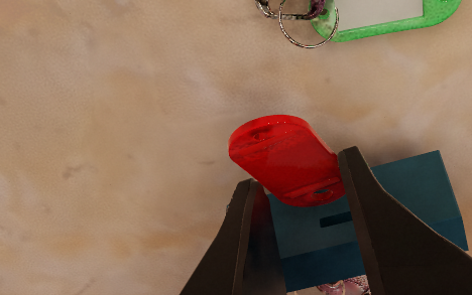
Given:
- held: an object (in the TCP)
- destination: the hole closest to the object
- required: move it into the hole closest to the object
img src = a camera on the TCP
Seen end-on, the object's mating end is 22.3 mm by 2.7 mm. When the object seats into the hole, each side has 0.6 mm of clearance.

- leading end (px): (329, 199)
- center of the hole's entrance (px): (356, 214)
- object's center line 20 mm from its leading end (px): (301, 172)
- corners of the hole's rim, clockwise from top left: (319, 218), (392, 200), (395, 209), (320, 228)
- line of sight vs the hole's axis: 43°
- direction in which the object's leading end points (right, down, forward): [0.42, 0.43, 0.80]
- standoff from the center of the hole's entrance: 9.4 mm
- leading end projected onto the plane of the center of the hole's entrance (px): (337, 219)
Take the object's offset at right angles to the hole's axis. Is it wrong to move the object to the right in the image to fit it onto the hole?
No
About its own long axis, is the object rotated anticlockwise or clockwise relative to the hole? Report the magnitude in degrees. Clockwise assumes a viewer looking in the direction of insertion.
0°
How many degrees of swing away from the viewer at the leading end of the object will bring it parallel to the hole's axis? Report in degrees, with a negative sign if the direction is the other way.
-16
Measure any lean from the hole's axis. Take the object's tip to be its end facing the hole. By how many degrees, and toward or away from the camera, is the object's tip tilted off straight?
16 degrees, away from the camera.
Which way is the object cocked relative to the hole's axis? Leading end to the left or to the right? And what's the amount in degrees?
right, 12°
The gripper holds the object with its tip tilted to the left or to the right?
The tip is tilted to the right.
